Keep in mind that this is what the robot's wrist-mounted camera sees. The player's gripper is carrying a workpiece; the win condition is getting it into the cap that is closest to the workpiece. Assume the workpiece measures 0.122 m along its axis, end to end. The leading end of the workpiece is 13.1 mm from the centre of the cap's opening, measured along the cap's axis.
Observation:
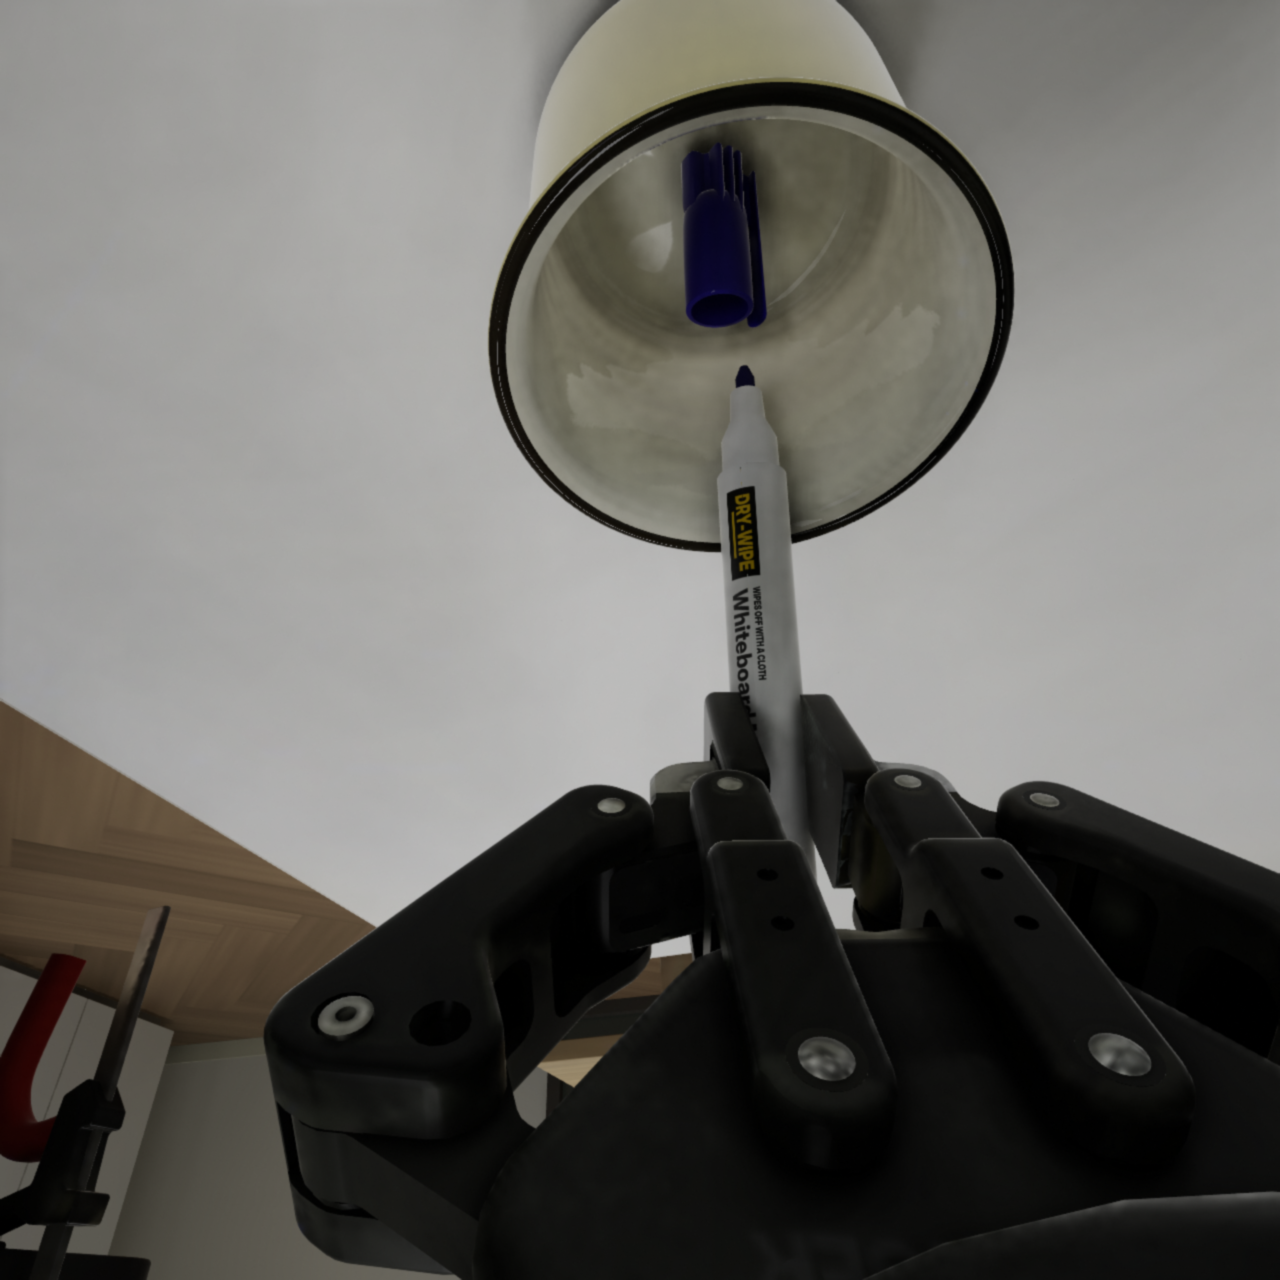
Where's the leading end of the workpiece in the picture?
[743, 365]
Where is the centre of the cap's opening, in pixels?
[719, 310]
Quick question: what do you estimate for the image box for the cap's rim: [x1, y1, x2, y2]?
[691, 293, 748, 325]
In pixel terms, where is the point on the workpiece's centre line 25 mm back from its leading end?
[750, 463]
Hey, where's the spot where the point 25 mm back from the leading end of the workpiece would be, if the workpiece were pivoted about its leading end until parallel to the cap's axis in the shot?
[749, 469]
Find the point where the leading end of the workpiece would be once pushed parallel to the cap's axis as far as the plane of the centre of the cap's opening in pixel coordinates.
[740, 313]
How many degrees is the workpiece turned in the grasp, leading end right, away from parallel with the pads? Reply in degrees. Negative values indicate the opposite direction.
-0.8
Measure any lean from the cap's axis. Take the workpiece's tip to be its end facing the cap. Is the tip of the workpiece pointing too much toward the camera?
No
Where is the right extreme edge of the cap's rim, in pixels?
[748, 307]
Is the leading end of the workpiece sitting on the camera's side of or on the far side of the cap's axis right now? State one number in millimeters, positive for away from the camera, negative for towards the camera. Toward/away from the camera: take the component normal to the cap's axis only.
2
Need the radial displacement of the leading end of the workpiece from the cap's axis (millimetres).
5
